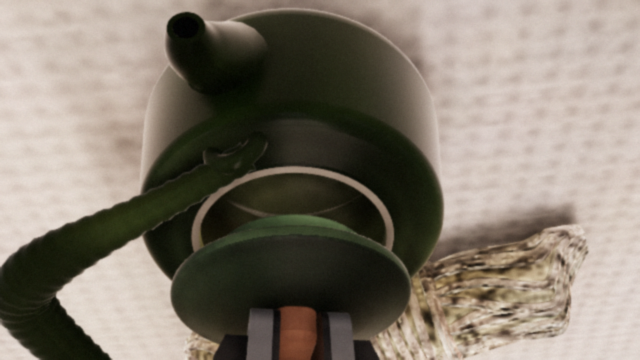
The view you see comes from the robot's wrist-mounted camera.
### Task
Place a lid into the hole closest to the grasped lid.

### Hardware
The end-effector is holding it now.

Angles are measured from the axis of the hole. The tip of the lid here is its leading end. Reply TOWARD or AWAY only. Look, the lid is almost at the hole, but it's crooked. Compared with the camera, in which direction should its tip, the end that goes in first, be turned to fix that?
AWAY
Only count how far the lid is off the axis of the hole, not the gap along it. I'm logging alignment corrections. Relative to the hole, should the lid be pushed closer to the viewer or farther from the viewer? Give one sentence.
It should be pushed closer to the viewer.
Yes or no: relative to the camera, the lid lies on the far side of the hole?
Yes
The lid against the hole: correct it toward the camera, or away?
toward the camera
